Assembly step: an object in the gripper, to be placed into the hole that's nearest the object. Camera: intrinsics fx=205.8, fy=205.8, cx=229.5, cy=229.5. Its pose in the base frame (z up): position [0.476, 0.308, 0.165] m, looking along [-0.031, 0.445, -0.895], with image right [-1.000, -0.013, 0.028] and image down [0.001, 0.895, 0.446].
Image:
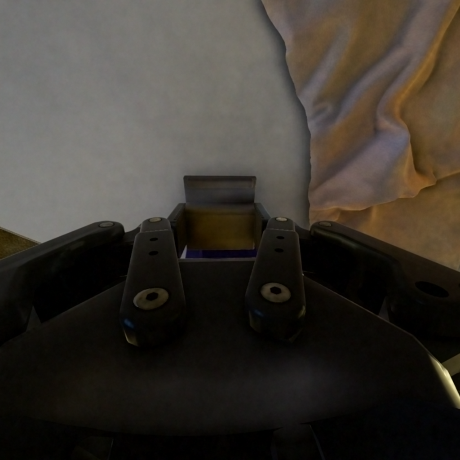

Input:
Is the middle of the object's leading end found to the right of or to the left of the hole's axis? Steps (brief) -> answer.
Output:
Leading end at (220, 241), hole at (231, 246)
Gap along the axis ≈ 6.9 mm
Pushed straight in, it lands at (220, 248)
Its miss has a component of 10.5 px left
Scale that way ≈ 1.42 px/mm
Offset = 10.5 / 1.42 = 7.4 mm
Final answer: left
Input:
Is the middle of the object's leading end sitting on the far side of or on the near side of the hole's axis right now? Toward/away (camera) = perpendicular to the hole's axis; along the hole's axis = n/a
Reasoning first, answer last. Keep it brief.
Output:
Leading end at (220, 241), hole at (231, 246)
Gap along the axis ≈ 6.9 mm
Pushed straight in, it lands at (220, 248)
Its miss has a component of 2.1 px to the near side
Scale that way ≈ 1.02 px/mm
Offset = 2.1 / 1.02 = 2.1 mm
Final answer: near side
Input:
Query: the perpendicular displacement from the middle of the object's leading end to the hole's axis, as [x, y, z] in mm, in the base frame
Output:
[-7.4, -0.5, -1.9]
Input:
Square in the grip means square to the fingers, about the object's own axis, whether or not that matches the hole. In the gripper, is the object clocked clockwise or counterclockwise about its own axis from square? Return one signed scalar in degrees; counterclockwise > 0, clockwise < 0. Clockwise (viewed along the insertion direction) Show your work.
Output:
Across its leading end, its midline runs from (188, 241) to (251, 240)
Square in the fingers, that would run from (188, 241) to (252, 241)
So it's rolled about 1° counterclockwise
Final answer: 1
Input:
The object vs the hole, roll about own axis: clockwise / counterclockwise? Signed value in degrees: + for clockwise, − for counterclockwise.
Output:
0
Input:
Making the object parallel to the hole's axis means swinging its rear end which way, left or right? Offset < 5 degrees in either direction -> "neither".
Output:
neither
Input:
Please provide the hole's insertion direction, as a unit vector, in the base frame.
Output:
[0.00, 0.97, -0.25]
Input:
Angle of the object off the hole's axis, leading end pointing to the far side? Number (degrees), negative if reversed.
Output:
-5
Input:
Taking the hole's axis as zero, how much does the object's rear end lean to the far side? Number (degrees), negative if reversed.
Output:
5
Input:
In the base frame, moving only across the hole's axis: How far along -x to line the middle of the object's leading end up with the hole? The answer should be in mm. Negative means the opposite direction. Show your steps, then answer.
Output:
Move right ≈ 7.4 mm, along [-1.00, 0.00, 0.02]
Move to the far side ≈ 2.0 mm, along [-0.02, -0.25, -0.97]
x: 7.4 × -1.0 + 2.0 × -0.02 = -7.4 mm
Final answer: 7.4
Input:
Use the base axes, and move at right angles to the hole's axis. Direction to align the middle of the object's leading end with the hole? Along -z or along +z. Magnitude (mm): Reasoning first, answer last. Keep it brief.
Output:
Move right ≈ 7.4 mm, along [-1.00, 0.00, 0.02]
Move to the far side ≈ 2.0 mm, along [-0.02, -0.25, -0.97]
z: 7.4 × 0.02 + 2.0 × -0.97 = -1.8 mm
Final answer: -z, 1.8 mm
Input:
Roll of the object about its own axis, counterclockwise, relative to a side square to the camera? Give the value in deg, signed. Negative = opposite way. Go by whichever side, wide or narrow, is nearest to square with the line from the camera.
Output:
1
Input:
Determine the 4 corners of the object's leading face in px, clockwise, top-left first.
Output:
(189, 232), (250, 232), (254, 250), (186, 251)
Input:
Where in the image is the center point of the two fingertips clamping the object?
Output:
(220, 217)
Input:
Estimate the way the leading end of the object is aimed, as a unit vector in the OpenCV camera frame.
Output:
[-0.03, 0.81, 0.58]
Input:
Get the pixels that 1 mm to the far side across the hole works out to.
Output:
1.0
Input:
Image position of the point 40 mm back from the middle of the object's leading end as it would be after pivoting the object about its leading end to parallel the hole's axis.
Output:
(219, 188)
